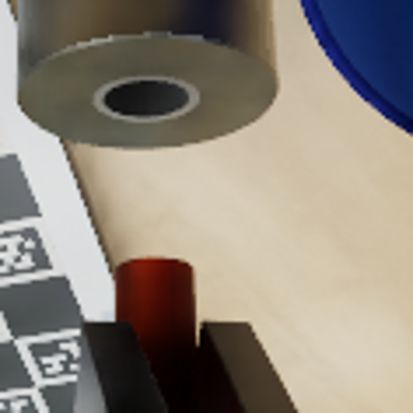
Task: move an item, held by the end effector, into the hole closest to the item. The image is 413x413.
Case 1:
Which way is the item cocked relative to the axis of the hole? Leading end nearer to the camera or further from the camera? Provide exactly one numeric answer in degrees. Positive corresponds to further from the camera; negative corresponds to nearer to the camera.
-1
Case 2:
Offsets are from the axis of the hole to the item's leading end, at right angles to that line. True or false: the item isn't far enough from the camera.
True
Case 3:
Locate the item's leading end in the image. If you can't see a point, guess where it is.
(153, 267)
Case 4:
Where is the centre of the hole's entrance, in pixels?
(146, 99)
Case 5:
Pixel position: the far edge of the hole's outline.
(146, 117)
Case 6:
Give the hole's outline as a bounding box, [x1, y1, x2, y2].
[103, 80, 189, 117]
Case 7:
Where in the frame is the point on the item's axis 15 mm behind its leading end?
(156, 365)
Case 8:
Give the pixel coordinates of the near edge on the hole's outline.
(145, 80)
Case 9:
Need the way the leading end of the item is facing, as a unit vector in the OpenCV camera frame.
[0.01, -0.94, 0.33]
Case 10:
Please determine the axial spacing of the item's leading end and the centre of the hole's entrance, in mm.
30.3 mm
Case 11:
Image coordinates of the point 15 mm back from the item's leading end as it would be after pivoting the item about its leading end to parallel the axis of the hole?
(156, 364)
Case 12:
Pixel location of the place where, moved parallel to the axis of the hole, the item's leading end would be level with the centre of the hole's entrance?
(149, 86)
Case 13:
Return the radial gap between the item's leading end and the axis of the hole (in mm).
4.9 mm
